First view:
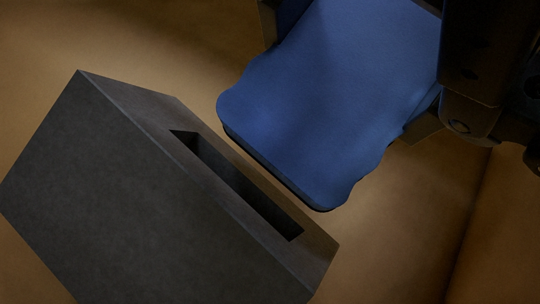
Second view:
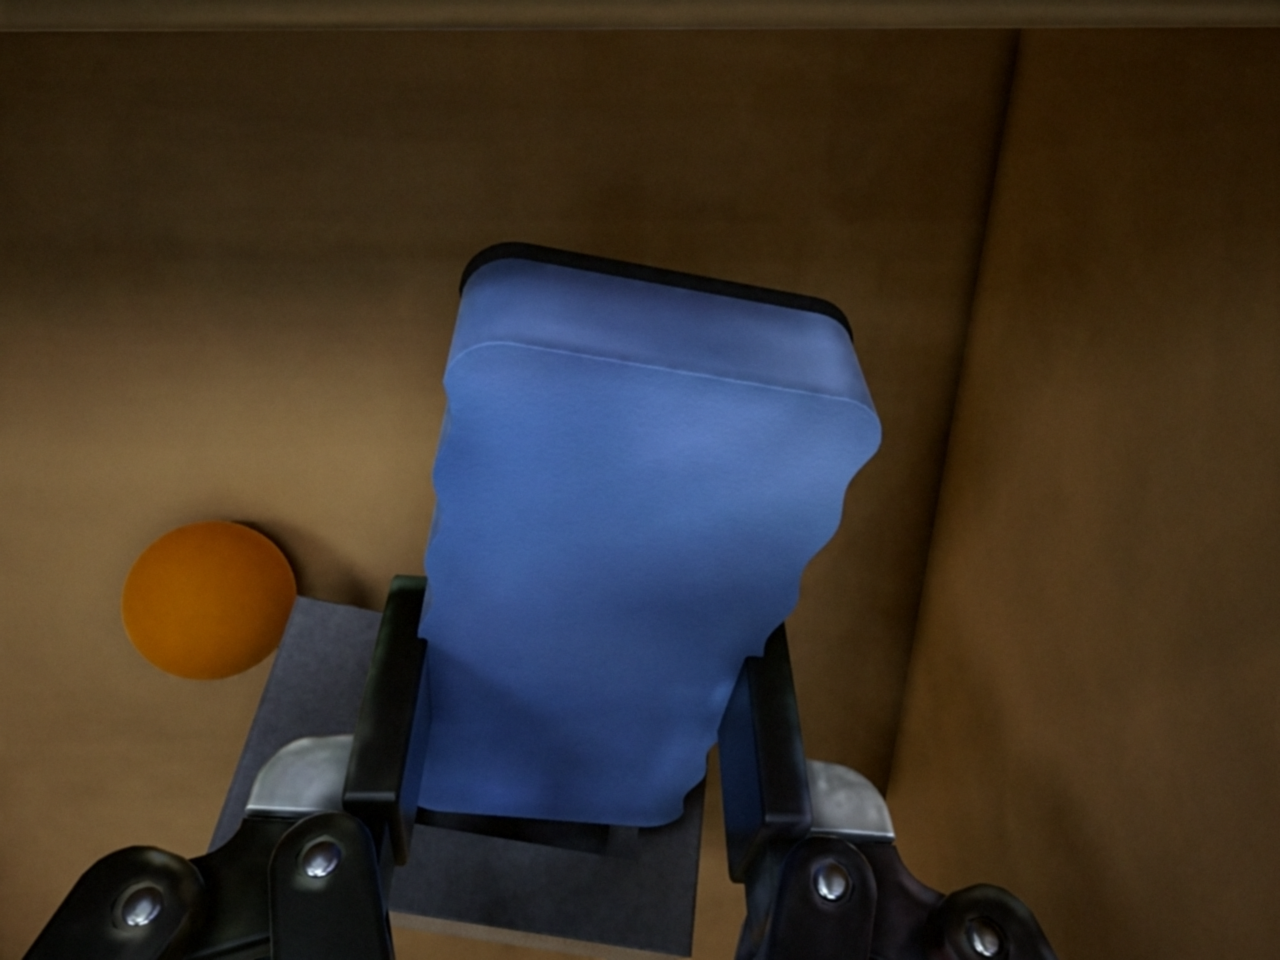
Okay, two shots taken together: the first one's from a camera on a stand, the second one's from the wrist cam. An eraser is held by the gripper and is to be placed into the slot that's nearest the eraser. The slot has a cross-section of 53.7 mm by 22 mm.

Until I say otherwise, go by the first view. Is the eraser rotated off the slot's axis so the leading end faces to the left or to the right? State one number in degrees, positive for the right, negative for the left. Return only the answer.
-2.9
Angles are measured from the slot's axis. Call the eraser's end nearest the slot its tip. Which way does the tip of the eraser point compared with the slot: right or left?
Left
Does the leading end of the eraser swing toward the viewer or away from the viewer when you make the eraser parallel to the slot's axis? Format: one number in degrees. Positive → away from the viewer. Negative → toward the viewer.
16.9
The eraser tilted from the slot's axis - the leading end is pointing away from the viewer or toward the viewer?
Toward
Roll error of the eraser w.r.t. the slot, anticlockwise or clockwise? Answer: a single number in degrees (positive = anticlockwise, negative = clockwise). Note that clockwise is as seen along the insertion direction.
5.2
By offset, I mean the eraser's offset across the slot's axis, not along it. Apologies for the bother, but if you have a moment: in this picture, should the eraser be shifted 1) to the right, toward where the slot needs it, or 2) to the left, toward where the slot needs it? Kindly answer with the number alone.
2
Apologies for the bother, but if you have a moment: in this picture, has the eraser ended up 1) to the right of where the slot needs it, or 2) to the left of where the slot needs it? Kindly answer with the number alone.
1
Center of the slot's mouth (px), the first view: (238, 181)
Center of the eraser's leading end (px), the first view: (267, 167)
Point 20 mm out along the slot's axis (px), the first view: (275, 134)
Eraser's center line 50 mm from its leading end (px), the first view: (363, 60)
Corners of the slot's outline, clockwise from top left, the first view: (166, 128), (197, 132), (305, 230), (290, 243)
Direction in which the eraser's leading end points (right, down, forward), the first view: [-0.66, 0.74, -0.12]
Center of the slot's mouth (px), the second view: (516, 782)
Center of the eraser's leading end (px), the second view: (544, 769)
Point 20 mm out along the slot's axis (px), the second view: (525, 761)
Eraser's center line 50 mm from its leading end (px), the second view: (591, 612)
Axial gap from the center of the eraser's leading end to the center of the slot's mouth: 0.010 m
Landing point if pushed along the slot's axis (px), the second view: (539, 778)
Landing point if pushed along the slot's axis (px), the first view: (249, 189)
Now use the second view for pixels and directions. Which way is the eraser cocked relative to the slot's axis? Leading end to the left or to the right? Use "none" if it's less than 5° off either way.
none
